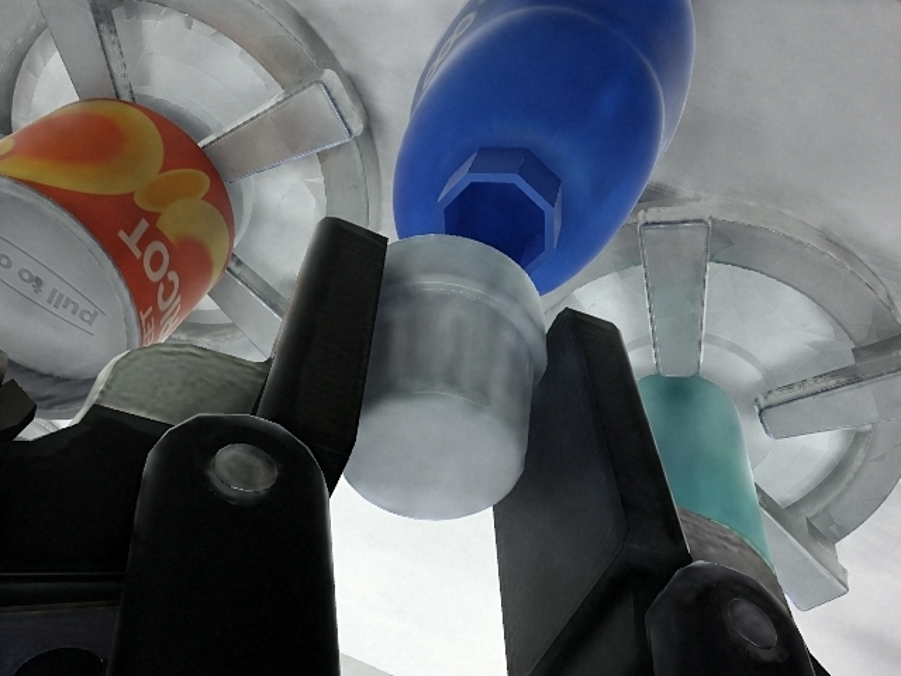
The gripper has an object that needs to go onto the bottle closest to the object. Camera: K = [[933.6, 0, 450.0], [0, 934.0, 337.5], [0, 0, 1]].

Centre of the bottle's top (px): [493, 229]
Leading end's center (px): [440, 320]
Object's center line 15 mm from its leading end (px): [434, 404]
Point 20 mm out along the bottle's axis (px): [469, 290]
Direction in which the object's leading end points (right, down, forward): [0.04, -0.61, 0.79]
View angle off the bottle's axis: 26°
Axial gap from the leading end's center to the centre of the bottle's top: 35.7 mm
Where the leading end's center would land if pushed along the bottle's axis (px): [491, 204]
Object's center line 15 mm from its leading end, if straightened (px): [409, 390]

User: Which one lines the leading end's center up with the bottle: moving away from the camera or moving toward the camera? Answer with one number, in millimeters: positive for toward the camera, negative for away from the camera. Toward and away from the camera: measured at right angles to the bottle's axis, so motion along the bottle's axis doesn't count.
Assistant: -3.7

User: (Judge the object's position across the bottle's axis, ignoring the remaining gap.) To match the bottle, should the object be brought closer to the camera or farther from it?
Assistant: Farther

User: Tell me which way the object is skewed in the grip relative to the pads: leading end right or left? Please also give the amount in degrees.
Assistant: 1° right

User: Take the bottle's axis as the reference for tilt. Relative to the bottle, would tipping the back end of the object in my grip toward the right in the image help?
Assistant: No

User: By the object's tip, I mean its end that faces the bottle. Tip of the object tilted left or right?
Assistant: Left

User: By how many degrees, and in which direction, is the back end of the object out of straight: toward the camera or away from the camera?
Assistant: 3°, away from the camera
